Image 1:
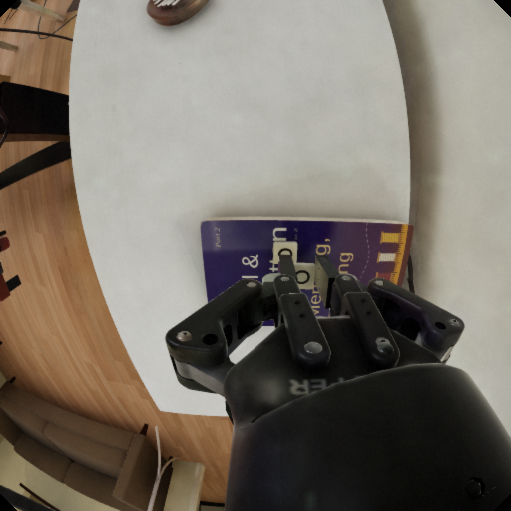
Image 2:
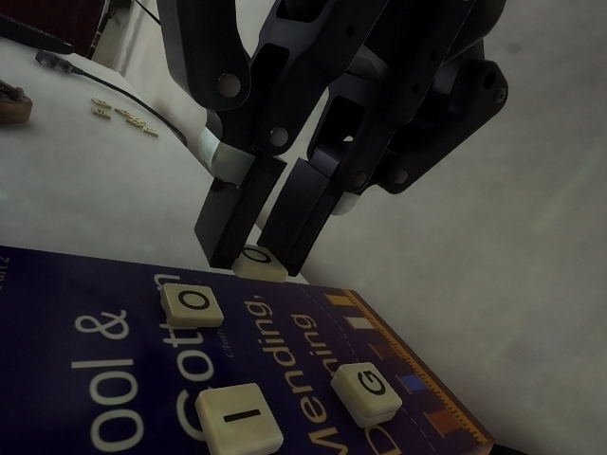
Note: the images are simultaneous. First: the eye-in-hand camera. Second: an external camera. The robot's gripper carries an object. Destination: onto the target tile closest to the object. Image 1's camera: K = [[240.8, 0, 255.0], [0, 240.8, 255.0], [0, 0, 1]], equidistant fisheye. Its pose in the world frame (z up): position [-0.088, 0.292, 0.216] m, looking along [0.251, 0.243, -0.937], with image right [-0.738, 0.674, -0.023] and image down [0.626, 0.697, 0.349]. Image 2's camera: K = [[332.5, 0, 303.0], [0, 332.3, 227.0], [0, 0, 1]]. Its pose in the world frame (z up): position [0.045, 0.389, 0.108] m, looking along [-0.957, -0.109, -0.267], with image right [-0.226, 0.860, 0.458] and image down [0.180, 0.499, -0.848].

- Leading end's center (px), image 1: [301, 275]
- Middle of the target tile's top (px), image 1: [285, 253]
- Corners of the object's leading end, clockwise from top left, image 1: [289, 262], [315, 263], [312, 287], [287, 287]
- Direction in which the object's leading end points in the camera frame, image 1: [0.03, -0.27, 0.96]
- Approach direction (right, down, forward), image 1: [0.02, -0.35, 0.94]
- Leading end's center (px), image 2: [251, 266]
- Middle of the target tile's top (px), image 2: [194, 299]
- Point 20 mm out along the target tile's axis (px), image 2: [215, 254]
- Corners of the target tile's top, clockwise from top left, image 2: [162, 281], [210, 285], [226, 318], [173, 317]
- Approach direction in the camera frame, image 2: [-0.46, 0.85, 0.27]
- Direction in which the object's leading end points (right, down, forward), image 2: [-0.41, 0.89, 0.21]
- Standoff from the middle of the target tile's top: 0.023 m
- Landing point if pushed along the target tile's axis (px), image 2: [225, 316]
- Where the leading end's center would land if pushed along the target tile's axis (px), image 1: [297, 263]
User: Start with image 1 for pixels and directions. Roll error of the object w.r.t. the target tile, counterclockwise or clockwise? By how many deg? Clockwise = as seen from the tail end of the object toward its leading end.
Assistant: Clockwise, 1°
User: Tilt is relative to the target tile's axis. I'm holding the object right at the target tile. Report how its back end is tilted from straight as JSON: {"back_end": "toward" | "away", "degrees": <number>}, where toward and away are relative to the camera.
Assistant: {"back_end": "toward", "degrees": 5}
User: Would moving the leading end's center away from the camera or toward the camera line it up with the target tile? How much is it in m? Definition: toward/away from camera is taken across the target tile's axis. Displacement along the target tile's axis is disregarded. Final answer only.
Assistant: Toward, 0.011 m
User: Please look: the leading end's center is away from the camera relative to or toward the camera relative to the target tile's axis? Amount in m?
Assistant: Away, 0.011 m
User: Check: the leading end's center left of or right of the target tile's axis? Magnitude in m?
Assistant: Right, 0.006 m
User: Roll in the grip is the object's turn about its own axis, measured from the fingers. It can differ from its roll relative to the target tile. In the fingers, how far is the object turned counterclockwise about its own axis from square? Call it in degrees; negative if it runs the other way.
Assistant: -1
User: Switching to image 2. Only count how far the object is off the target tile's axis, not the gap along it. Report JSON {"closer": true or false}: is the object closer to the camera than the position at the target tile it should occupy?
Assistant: {"closer": true}
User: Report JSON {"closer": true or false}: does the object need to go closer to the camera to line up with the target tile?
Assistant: {"closer": false}
